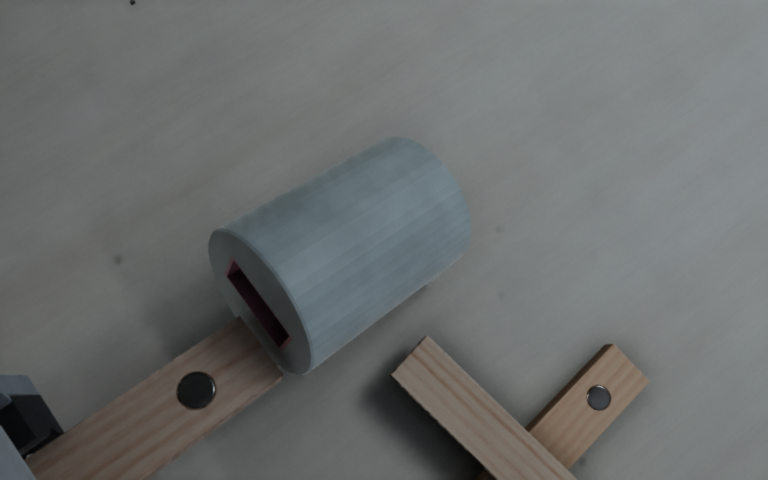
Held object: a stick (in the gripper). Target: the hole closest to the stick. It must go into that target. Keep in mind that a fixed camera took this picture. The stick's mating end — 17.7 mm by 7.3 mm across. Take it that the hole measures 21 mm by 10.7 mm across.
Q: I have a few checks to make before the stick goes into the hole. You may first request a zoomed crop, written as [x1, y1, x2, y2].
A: [50, 120, 410, 480]
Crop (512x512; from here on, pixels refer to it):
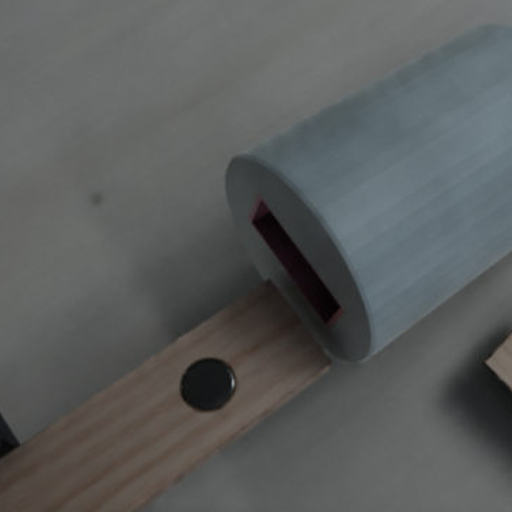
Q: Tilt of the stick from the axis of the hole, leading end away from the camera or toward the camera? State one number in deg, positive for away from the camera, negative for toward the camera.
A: -7
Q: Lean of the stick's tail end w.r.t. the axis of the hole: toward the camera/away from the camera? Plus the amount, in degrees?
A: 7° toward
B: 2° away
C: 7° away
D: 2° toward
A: C
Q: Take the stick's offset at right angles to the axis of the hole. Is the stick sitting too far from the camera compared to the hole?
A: Yes
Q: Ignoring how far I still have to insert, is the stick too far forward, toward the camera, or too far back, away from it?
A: It's too far back.
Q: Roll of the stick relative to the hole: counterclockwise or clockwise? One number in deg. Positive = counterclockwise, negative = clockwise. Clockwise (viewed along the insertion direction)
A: +5
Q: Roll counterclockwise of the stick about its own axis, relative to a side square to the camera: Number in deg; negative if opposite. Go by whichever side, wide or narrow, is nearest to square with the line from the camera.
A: +10
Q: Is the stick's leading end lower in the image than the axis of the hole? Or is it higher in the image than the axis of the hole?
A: Lower
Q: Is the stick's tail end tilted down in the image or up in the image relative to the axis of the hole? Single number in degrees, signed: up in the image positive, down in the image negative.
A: -1
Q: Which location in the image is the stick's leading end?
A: (299, 324)
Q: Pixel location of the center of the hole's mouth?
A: (294, 262)
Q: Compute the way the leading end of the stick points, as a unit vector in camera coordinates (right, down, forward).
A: [0.75, -0.52, 0.42]
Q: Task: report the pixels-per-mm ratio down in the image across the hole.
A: 6.3
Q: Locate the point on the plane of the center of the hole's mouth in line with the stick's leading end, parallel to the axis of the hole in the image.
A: (309, 317)
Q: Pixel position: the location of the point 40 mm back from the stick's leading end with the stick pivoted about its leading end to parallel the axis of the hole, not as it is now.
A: (72, 481)
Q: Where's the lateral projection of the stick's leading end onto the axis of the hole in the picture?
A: (284, 269)
